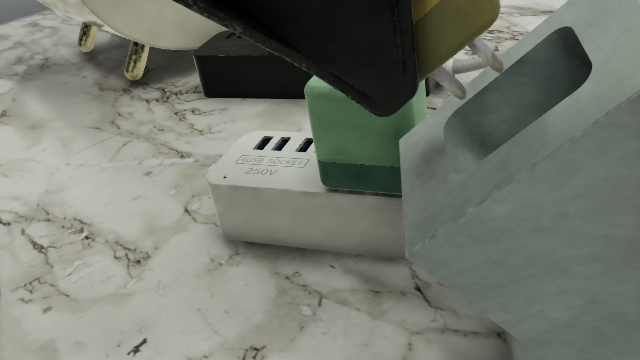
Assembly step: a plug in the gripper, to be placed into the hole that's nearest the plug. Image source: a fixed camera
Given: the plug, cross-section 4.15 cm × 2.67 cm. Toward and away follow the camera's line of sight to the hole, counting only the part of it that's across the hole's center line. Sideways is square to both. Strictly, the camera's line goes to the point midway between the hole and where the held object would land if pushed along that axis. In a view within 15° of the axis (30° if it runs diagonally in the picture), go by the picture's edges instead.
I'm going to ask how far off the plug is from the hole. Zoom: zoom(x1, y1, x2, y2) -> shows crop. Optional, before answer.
zoom(380, 0, 640, 260)
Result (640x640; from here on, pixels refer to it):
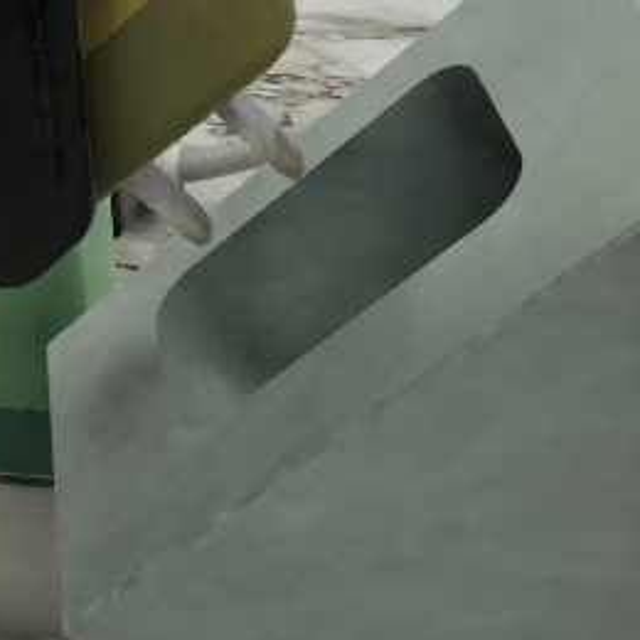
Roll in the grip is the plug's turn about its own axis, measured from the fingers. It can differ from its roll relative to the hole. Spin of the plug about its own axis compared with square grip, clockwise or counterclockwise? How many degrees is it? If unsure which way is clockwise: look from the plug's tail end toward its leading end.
8° clockwise
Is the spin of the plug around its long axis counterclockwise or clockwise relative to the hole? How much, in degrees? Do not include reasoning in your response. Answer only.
8° clockwise
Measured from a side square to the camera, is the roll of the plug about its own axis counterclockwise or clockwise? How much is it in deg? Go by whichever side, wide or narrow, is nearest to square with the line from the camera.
24° clockwise
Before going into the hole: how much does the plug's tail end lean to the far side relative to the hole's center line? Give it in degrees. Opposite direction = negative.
2
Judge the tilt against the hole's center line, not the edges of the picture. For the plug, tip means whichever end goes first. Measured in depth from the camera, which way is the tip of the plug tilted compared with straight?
Toward the camera
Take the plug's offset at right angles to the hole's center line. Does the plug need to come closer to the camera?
Yes.
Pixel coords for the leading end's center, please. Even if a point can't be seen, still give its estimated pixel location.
[252, 202]
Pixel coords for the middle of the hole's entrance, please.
[319, 248]
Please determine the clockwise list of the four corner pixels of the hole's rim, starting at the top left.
[151, 299], [462, 47], [537, 182], [174, 451]
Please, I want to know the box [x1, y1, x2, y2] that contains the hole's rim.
[151, 47, 537, 451]
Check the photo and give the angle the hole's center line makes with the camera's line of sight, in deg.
60
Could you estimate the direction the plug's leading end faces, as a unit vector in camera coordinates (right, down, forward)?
[0.76, 0.56, 0.34]
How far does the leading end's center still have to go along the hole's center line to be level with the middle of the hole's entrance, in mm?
8 mm
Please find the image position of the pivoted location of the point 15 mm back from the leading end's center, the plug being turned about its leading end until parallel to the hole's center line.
[159, 115]
